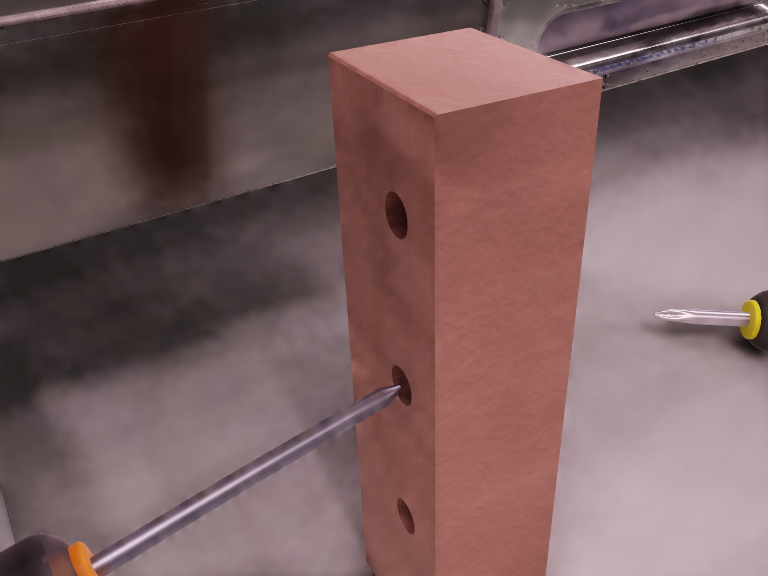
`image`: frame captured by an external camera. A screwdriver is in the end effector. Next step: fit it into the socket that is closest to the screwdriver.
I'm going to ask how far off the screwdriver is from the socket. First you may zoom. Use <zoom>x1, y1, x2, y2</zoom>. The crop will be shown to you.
<zoom>270, 310, 460, 500</zoom>
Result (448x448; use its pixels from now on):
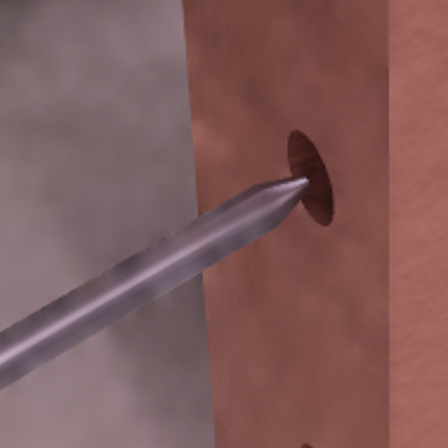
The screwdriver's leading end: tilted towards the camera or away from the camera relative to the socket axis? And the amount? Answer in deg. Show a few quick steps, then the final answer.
If it were straight, the screwdriver would be seen about 69° from end-on
It's seen about 75° from end-on
Its back end leans 75 - 69 = 6° away from the camera, so its leading end points towards the camera
Answer: towards, 6°
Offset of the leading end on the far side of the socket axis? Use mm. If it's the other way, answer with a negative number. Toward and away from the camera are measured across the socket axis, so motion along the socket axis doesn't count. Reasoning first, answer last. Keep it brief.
Leading end at [305, 181], socket at [310, 178]
Gap along the axis ≈ 2.3 mm
Pushed straight in, it lands at [327, 173]
Its miss has a component of 18.1 px towards the camera
Scale that way ≈ 3.82 px/mm
Offset = 18.1 / 3.82 = 4.7 mm
Answer: -4.7
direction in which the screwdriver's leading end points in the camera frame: [0.83, -0.46, 0.31]
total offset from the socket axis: 4.7 mm
